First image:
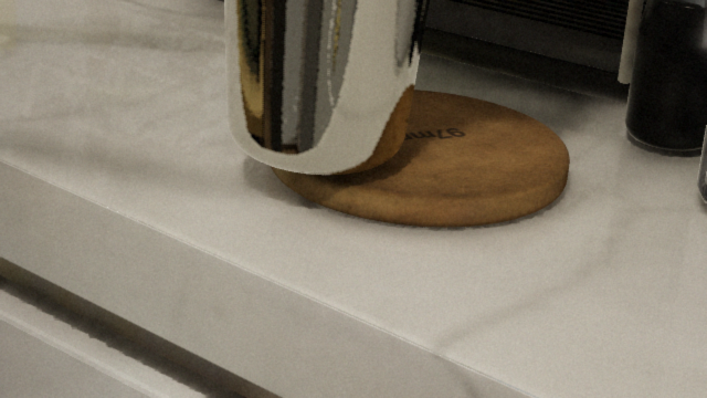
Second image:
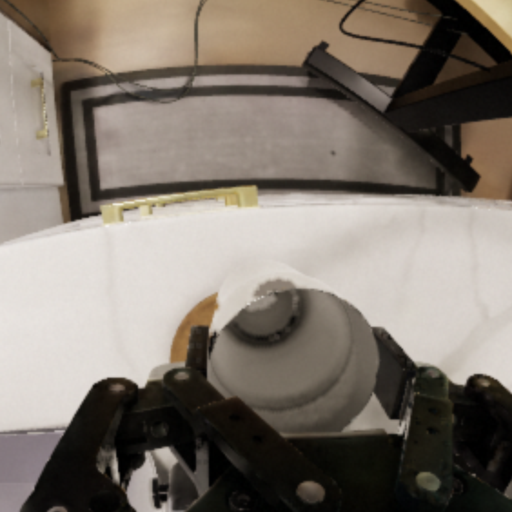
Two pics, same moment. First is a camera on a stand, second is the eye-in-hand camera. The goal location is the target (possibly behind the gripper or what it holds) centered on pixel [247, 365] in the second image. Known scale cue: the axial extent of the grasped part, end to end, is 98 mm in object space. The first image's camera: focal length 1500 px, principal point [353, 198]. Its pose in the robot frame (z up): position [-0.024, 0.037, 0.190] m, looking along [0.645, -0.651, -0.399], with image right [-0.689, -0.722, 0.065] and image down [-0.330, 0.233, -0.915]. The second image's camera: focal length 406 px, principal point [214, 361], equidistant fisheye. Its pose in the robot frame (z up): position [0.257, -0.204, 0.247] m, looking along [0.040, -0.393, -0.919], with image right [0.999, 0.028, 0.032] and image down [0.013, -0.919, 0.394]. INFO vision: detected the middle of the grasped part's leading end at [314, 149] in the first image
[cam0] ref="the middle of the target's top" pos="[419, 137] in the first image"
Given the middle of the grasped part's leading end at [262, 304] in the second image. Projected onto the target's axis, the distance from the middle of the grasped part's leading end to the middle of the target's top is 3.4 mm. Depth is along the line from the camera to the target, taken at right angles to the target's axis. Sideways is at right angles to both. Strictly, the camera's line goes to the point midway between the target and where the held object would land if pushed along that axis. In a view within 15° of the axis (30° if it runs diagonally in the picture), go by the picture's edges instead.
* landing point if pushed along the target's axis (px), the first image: [314, 159]
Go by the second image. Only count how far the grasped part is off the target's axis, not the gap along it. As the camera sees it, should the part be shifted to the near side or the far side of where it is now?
the far side
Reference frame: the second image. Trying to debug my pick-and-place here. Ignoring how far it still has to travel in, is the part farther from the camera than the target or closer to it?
Closer
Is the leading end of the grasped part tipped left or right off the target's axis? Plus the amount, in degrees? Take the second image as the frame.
right, 1°
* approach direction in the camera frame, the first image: [-0.06, 0.91, 0.40]
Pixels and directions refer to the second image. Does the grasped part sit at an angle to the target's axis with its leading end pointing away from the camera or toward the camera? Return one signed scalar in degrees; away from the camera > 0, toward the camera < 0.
0
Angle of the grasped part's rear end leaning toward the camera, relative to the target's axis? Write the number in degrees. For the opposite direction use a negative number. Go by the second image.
0
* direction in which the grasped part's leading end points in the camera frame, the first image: [-0.08, 0.91, 0.40]
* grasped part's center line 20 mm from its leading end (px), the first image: [319, 89]
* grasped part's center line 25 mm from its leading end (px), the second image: [268, 316]
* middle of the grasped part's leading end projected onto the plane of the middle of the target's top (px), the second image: [261, 302]
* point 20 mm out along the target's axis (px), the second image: [251, 379]
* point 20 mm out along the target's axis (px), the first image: [424, 80]
